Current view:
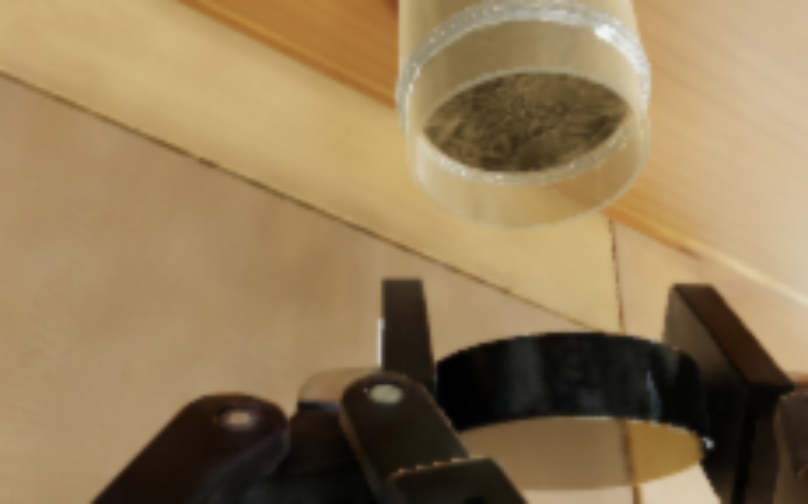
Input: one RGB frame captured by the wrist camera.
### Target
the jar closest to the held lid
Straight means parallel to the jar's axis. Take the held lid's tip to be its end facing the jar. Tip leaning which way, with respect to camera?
Toward the camera.

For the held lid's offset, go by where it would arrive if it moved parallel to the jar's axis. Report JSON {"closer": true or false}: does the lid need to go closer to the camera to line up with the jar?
{"closer": true}

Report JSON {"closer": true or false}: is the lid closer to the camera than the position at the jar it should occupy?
{"closer": false}
